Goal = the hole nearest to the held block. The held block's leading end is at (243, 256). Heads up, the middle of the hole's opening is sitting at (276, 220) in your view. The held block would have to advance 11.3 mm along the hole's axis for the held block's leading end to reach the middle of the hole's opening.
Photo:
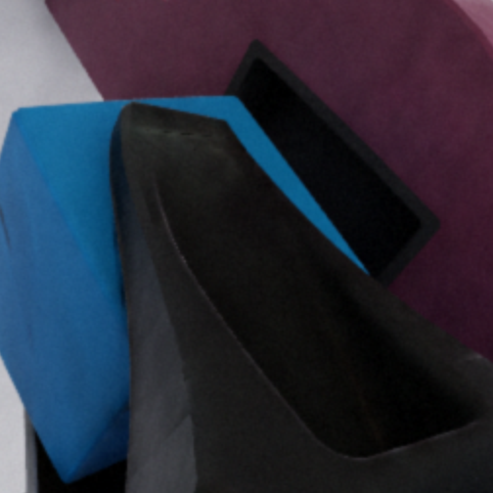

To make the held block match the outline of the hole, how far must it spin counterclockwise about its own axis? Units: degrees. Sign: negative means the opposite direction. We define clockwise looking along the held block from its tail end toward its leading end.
4

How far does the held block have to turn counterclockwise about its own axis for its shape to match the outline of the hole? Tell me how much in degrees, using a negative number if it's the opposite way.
4

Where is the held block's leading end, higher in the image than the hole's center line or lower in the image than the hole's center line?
lower

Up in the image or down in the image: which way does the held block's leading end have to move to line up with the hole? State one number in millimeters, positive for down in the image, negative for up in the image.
-5

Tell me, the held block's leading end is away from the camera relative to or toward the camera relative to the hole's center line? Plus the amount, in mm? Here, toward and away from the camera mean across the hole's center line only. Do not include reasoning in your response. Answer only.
away, 2 mm

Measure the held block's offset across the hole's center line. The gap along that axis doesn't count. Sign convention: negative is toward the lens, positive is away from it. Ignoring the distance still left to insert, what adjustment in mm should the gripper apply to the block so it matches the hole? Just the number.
-2

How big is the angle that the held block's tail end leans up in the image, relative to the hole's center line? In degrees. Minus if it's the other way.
4

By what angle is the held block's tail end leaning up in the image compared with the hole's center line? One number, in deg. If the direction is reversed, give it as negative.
4
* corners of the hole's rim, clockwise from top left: (256, 54), (423, 223), (294, 371), (171, 218)
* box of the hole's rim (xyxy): [171, 54, 423, 371]
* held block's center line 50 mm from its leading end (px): (32, 313)
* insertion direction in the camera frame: [0.65, -0.27, 0.71]
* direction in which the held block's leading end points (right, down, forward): [0.69, -0.21, 0.69]
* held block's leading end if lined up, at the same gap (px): (242, 231)
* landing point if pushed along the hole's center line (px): (277, 244)
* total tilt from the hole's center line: 4°
